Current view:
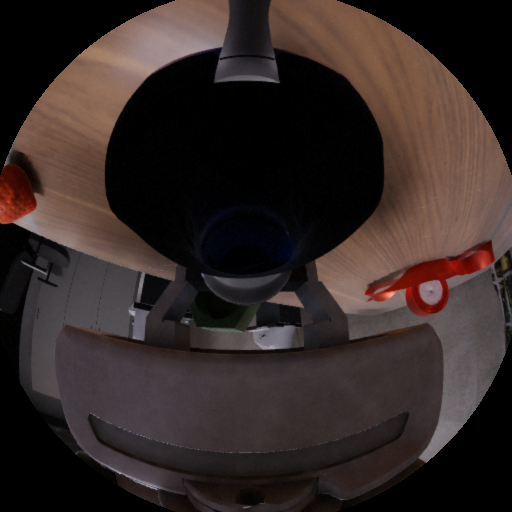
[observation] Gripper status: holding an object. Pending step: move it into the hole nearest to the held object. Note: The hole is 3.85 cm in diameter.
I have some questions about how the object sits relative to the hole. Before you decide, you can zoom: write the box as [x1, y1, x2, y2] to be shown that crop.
[130, 120, 390, 380]
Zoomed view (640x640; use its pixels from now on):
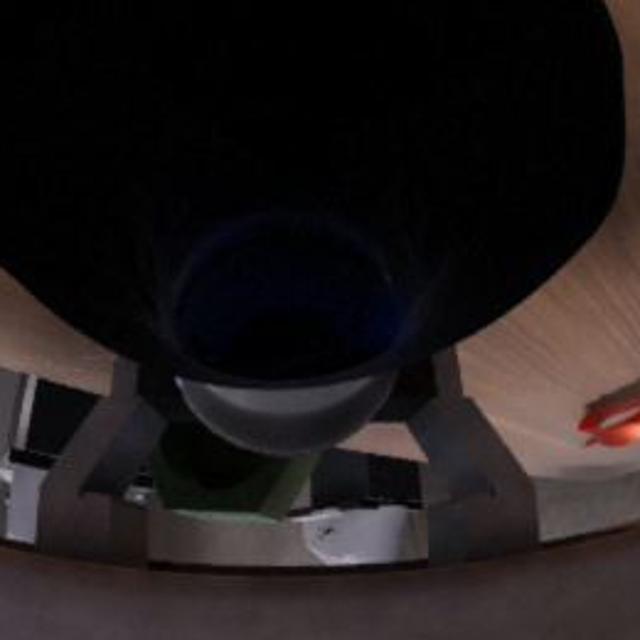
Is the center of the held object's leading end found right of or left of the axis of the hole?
Right
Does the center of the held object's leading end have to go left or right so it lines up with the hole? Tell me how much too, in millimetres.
Left, 26.8 mm
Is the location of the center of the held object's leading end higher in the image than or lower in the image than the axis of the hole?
Higher
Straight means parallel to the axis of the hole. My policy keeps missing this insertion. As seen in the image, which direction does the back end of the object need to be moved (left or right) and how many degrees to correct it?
Left, 10 degrees
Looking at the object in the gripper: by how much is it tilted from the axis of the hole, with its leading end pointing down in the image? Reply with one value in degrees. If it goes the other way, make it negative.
-13
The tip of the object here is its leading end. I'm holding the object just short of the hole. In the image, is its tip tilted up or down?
Up
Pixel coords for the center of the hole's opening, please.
(214, 429)
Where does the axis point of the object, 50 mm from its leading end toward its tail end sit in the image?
(286, 344)
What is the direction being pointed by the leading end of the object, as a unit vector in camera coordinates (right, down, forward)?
[-0.05, 0.24, 0.97]
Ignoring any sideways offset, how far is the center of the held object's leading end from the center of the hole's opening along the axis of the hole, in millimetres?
21.8 mm
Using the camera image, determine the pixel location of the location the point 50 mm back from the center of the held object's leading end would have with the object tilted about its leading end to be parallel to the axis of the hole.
(235, 279)
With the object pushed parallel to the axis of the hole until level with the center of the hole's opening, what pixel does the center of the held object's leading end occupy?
(298, 412)
